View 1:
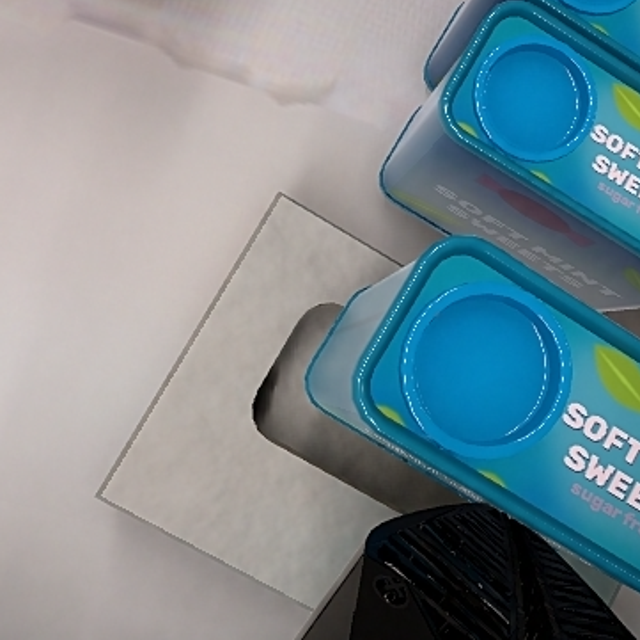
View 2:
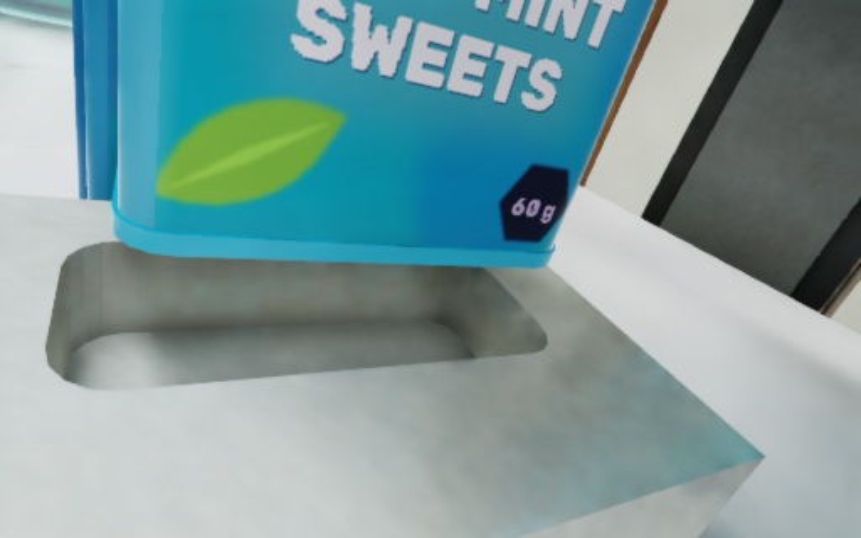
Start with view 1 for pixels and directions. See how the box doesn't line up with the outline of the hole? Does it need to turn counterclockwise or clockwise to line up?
counterclockwise
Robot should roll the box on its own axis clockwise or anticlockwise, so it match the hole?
anticlockwise
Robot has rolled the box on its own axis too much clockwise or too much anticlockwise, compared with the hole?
clockwise
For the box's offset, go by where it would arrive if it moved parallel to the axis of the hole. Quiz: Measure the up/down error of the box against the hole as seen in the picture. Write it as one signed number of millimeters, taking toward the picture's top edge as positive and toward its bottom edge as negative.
+6.1 mm
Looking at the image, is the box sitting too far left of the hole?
No
